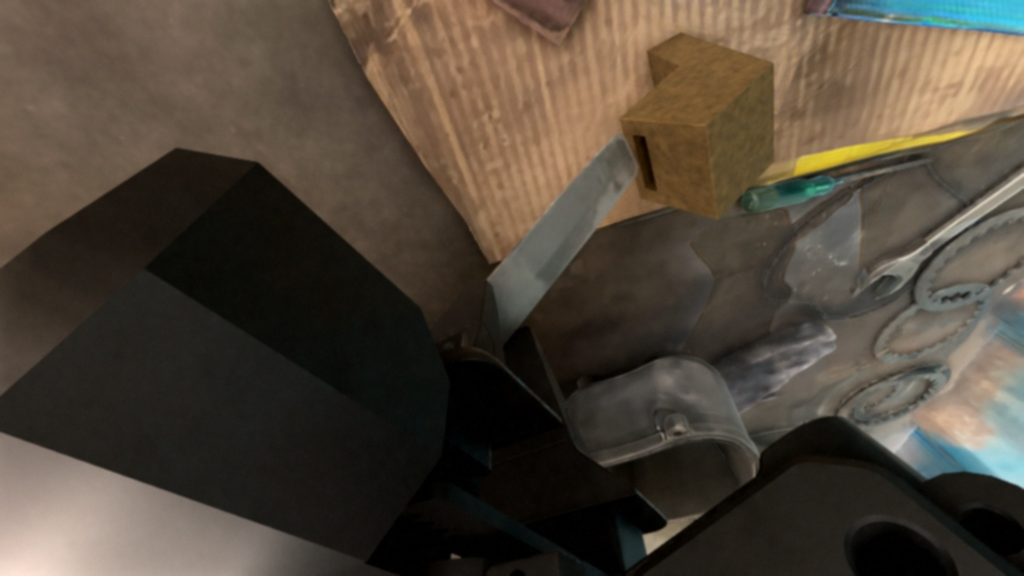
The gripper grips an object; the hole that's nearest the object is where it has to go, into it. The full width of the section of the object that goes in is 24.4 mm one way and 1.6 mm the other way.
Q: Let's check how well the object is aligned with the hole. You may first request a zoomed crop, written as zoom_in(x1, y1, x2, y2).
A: zoom_in(390, 30, 670, 310)
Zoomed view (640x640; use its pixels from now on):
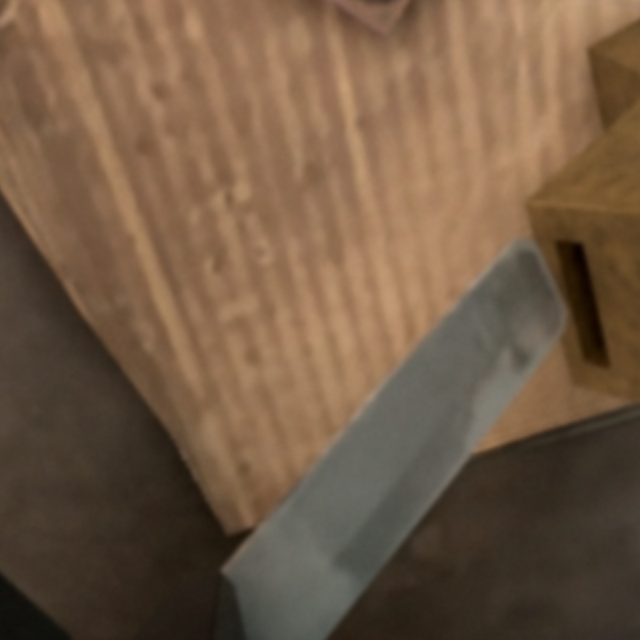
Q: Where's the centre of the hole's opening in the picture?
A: (583, 306)
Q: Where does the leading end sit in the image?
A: (549, 275)
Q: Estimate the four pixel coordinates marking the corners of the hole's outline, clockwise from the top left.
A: (553, 238), (582, 242), (611, 369), (584, 363)
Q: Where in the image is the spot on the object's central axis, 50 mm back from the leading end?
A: (400, 457)
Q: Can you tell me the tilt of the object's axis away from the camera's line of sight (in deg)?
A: 51°
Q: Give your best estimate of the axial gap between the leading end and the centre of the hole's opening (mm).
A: 4.0 mm
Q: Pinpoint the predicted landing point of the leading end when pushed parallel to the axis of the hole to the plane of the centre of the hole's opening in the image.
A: (562, 263)
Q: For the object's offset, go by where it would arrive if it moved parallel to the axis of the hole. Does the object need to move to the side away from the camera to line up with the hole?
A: Yes
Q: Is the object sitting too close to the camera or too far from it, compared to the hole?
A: Too close
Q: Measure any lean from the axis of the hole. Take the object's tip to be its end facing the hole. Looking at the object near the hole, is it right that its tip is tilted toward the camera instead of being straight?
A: No
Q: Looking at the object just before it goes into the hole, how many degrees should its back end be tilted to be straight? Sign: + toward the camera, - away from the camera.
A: -2°
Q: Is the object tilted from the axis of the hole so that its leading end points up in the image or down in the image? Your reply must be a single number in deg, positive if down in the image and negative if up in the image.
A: -7
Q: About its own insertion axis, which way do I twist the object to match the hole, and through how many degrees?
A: Clockwise, through 8 degrees.
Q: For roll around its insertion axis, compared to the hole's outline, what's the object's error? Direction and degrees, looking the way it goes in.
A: Counterclockwise 8°
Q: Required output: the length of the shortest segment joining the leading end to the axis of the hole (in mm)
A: 9.9 mm
